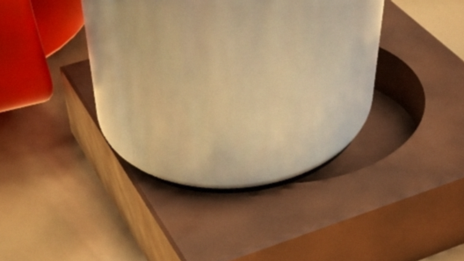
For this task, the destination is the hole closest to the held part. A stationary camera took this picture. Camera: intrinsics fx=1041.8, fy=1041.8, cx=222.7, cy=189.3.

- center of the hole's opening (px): [289, 100]
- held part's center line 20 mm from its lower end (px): [233, 42]
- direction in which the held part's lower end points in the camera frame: [0.03, 0.72, 0.69]
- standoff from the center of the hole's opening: 2.7 mm
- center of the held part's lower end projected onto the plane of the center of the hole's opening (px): [235, 115]
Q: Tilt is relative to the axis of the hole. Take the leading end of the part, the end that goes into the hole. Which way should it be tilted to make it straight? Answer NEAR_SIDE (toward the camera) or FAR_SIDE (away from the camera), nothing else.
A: NEAR_SIDE
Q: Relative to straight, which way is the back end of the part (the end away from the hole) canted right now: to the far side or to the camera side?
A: Camera side
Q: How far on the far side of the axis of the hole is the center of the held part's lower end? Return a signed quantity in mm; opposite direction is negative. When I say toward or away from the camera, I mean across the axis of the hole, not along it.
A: -5.8
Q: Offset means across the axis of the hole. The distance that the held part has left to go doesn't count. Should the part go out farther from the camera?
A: Yes
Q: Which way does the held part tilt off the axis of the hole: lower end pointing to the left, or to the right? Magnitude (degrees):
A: 1° left
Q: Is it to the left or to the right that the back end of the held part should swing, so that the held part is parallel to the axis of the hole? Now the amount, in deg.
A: 1° left
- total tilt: 4°
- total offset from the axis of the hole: 15.2 mm
